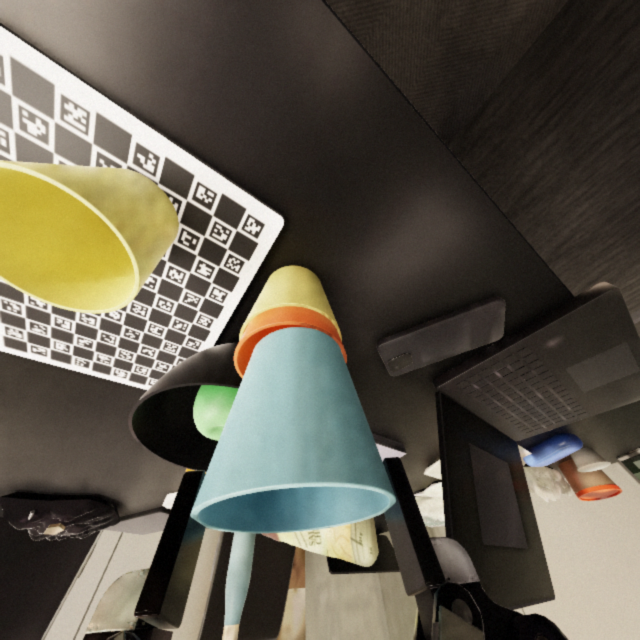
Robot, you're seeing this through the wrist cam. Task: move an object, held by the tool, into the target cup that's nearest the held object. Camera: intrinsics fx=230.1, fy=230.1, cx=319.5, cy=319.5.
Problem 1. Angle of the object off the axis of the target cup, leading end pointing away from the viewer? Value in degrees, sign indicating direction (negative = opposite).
-2

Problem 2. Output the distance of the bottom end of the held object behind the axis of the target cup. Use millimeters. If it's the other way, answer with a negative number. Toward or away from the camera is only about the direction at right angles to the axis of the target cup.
-11.3

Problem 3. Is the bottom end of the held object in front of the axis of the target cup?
Yes

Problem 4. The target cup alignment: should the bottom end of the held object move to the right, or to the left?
Left

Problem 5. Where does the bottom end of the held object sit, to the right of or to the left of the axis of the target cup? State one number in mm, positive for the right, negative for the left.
4.1

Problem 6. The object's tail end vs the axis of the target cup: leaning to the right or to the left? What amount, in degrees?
1° right

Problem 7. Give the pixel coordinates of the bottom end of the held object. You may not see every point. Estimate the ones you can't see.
(297, 357)

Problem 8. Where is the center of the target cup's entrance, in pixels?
(291, 365)

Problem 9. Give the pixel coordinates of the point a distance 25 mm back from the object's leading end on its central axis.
(297, 391)

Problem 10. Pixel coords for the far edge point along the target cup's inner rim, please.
(290, 395)

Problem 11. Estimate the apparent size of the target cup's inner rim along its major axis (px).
105

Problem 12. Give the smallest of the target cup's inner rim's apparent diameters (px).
69

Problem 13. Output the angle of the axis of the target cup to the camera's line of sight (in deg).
50

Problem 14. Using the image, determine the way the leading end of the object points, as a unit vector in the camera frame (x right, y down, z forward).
[-0.07, -0.65, 0.76]

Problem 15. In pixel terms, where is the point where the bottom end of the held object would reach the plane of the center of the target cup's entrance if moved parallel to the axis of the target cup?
(297, 353)

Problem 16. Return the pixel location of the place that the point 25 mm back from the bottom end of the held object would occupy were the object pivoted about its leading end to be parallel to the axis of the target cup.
(297, 390)
